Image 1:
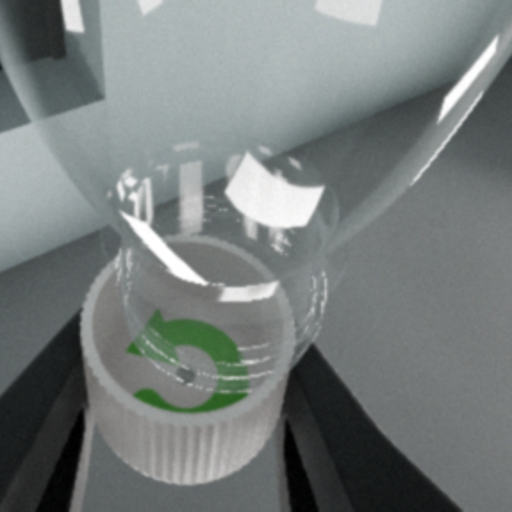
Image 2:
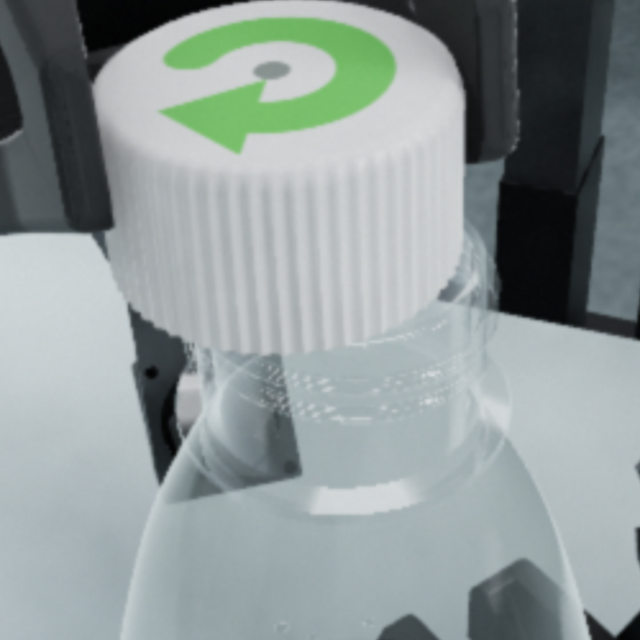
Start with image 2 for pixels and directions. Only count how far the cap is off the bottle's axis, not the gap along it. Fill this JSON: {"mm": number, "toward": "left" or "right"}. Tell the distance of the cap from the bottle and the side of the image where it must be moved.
{"mm": 5, "toward": "right"}

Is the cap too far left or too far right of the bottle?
left
